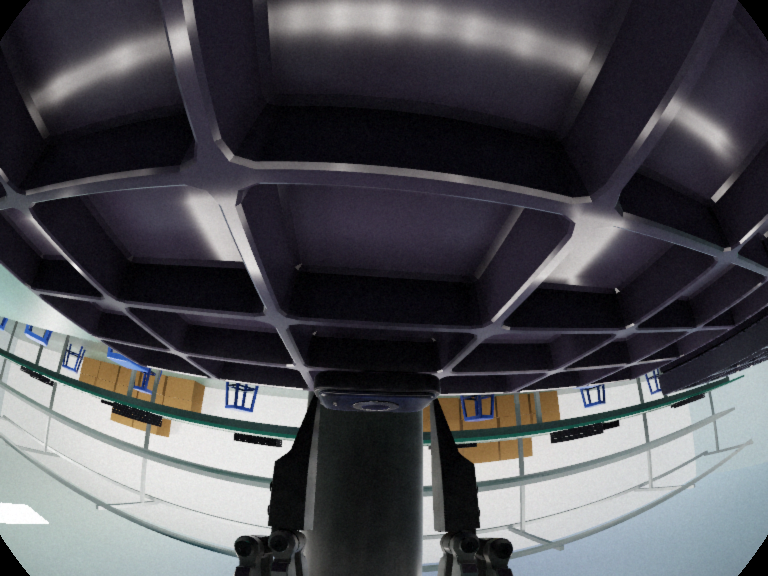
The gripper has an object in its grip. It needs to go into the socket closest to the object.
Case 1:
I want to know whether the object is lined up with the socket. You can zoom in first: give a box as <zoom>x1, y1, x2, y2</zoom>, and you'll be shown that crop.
<zoom>180, 130, 530, 480</zoom>
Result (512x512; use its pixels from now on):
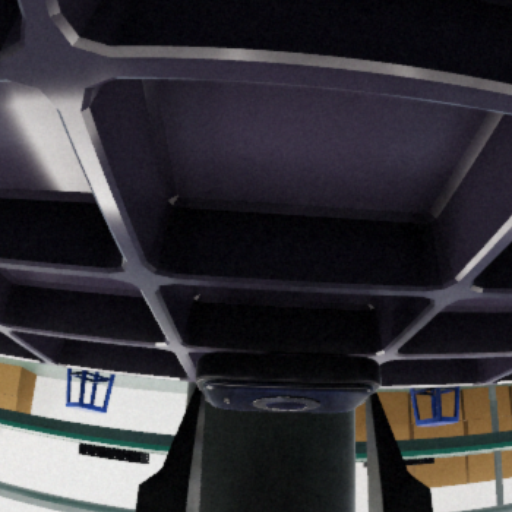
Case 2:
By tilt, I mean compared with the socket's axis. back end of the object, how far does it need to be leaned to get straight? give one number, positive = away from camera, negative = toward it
+3°
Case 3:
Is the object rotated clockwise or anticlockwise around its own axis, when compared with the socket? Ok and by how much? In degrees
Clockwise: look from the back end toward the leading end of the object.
1 degree anticlockwise
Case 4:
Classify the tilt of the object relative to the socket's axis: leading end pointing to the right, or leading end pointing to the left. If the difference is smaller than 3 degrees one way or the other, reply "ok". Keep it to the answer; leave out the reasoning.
ok
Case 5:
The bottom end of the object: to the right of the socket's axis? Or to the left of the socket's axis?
Left
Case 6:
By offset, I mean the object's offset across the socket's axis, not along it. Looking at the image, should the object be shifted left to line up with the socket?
No
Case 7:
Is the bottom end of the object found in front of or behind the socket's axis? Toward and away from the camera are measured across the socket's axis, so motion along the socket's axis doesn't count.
Behind
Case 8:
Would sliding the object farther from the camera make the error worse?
Yes
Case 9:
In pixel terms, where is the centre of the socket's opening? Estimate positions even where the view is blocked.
(289, 329)
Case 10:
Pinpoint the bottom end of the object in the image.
(286, 371)
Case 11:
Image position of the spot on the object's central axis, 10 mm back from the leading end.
(286, 403)
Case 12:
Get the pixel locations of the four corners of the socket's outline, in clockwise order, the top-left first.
(151, 282), (441, 297), (379, 356), (182, 348)
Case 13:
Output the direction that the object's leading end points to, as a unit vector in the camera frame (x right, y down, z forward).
[0.00, -0.84, 0.55]
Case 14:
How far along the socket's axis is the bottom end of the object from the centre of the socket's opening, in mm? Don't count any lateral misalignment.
9.5 mm
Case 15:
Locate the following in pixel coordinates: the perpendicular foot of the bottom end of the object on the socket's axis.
(289, 362)
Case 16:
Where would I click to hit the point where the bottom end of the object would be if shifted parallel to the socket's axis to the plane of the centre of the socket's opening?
(287, 341)
